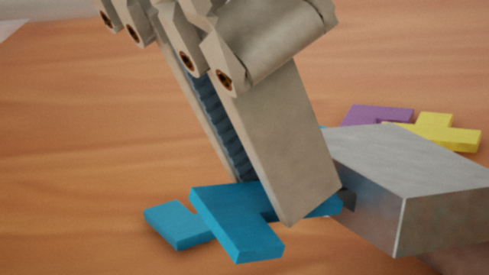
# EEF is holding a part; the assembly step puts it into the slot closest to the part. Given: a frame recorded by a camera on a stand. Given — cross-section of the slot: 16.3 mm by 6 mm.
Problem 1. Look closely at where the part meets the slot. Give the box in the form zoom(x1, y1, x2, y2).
zoom(160, 25, 410, 275)
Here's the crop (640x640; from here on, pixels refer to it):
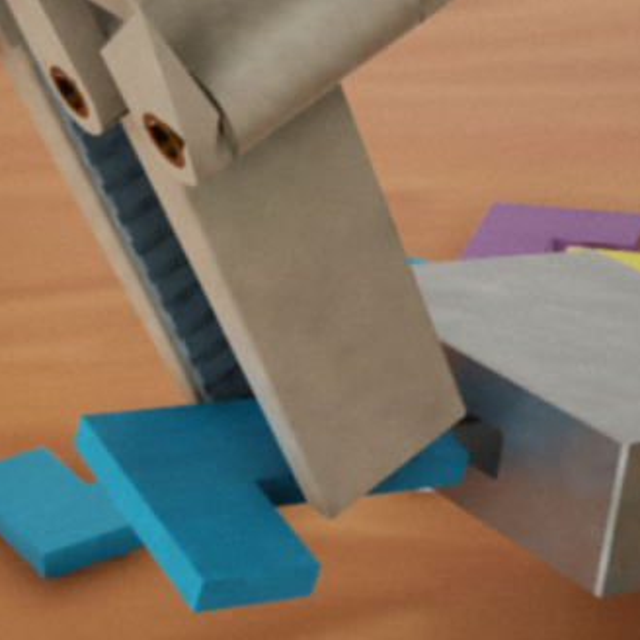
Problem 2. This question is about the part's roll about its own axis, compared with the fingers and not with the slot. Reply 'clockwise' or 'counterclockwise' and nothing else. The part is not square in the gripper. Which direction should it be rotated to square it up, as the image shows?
counterclockwise
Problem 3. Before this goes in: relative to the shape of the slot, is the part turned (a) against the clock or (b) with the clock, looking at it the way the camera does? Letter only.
b
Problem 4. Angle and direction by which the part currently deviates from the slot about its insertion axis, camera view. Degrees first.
14° clockwise
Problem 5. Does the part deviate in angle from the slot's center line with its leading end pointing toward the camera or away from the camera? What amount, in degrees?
1 degree toward
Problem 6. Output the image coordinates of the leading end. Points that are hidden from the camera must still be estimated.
[432, 433]
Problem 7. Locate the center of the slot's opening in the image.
[458, 431]
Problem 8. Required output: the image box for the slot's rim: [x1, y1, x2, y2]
[414, 384, 504, 480]
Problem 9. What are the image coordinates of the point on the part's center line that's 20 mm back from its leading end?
[292, 448]
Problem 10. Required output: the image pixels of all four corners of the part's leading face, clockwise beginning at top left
[405, 382], [470, 454], [459, 485], [395, 412]
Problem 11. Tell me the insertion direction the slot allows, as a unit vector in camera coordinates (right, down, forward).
[0.84, -0.07, 0.54]
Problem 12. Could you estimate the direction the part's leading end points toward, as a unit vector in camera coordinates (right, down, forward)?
[0.85, -0.06, 0.52]
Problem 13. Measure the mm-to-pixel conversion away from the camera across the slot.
5.1
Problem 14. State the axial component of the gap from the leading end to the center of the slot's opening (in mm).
3.9
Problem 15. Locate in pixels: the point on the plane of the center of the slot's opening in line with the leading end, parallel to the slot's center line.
[457, 429]
